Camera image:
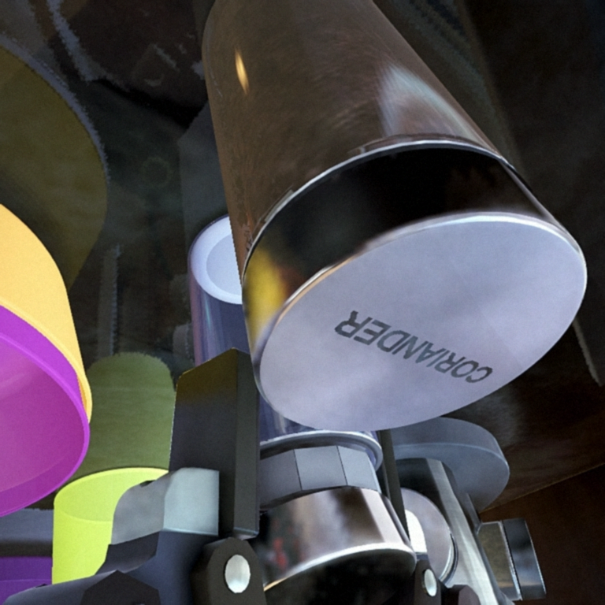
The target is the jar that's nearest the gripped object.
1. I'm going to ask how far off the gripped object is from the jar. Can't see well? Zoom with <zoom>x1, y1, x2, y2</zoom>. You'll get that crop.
<zoom>80, 255, 430, 605</zoom>
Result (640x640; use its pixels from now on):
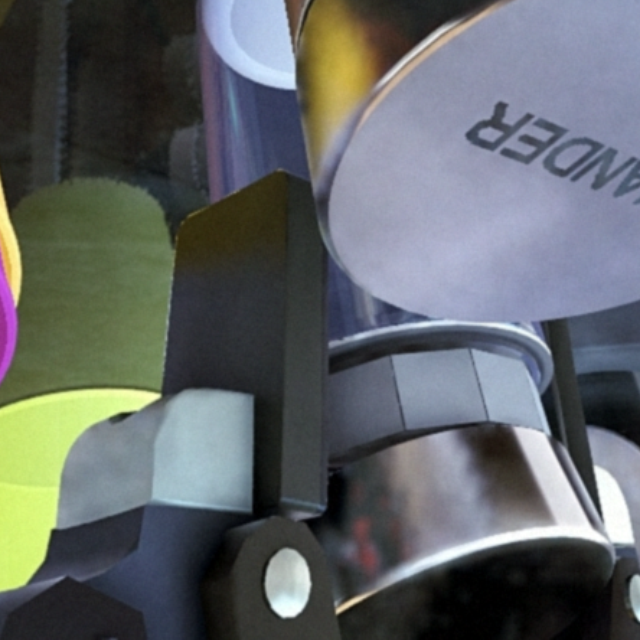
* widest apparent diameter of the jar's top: 303 px
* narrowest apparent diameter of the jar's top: 98 px
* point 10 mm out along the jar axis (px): (428, 574)
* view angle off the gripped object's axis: 68°
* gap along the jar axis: 4.7 mm

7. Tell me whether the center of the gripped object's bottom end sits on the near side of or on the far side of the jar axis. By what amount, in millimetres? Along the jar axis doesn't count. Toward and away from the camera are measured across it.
0.4 mm to the far side

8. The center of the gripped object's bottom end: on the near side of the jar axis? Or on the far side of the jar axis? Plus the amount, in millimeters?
0.4 mm to the far side
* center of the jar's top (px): (410, 487)
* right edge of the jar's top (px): (556, 452)
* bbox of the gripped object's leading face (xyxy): [225, 423, 568, 622]
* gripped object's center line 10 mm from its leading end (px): (434, 616)
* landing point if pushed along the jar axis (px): (397, 491)

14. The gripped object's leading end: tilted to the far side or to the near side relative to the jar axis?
far side

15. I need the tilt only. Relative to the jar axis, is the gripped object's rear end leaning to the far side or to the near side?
near side

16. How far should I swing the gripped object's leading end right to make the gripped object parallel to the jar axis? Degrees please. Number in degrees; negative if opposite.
8

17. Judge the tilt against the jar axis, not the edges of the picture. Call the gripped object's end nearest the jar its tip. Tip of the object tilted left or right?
Left
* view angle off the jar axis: 73°
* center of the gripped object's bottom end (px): (405, 530)
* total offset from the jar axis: 1.7 mm
